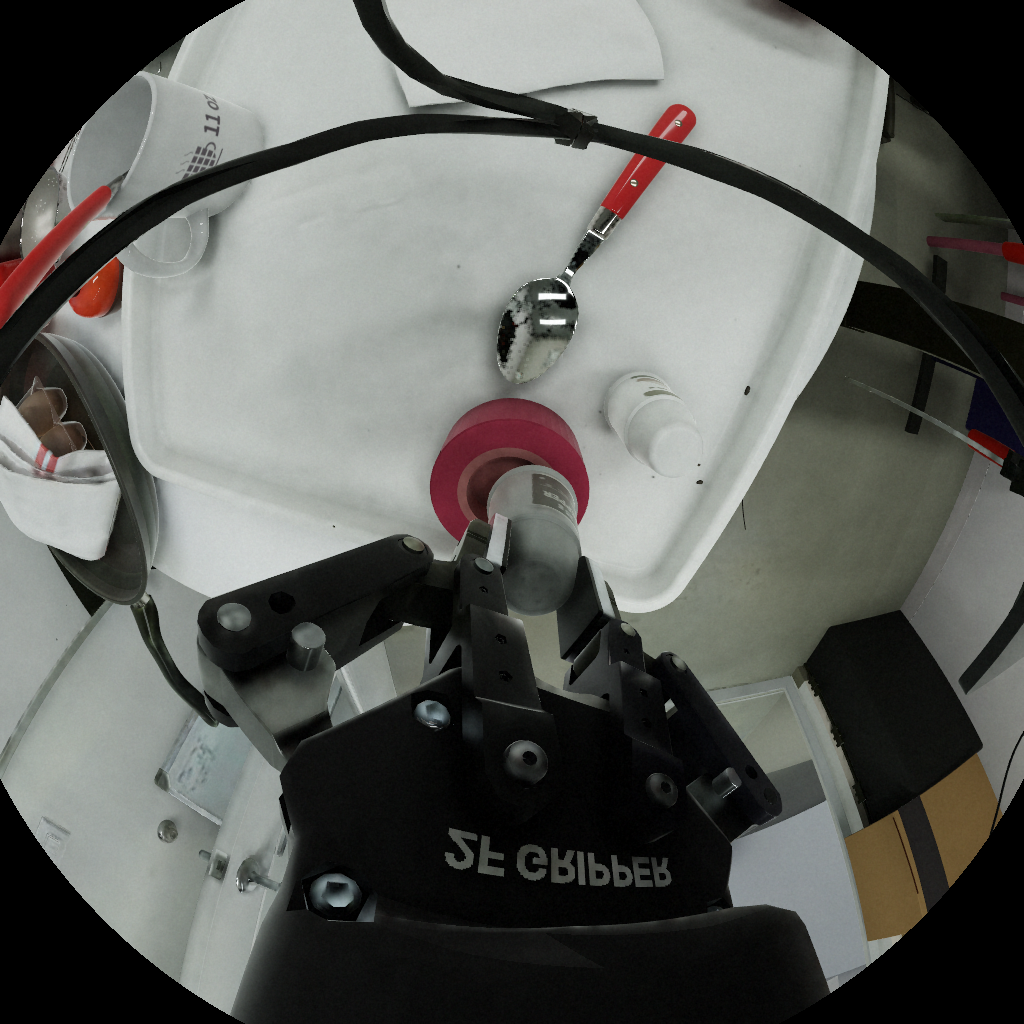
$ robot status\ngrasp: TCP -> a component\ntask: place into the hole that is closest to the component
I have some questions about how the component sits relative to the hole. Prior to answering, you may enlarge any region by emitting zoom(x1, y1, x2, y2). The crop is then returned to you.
zoom(420, 400, 680, 660)
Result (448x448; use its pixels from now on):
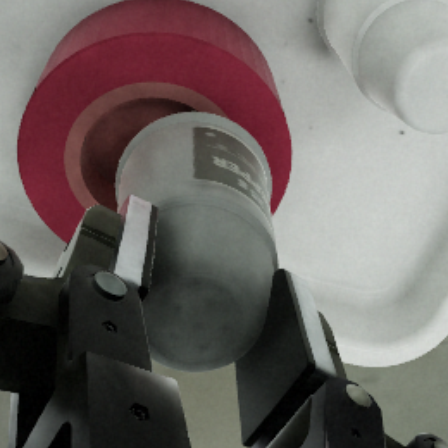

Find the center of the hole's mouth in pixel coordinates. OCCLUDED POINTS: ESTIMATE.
(153, 165)

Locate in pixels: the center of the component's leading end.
(193, 185)

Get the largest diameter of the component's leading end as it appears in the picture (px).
155 px

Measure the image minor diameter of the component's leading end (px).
143 px

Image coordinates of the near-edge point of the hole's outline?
(154, 97)

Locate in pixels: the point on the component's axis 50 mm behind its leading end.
(194, 268)

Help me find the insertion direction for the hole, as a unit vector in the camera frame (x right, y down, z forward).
[0.03, -0.53, 0.85]

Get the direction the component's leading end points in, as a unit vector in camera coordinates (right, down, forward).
[0.04, -0.38, 0.93]

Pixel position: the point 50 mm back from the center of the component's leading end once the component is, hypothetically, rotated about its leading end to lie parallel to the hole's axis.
(196, 299)

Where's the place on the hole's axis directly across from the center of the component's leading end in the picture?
(151, 193)

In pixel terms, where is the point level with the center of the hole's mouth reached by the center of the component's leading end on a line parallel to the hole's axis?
(192, 157)

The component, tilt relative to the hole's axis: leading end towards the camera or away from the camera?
away

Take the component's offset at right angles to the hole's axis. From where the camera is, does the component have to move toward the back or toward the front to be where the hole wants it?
back

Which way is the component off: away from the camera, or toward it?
toward

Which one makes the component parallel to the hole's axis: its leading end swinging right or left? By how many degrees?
left, 1 deg
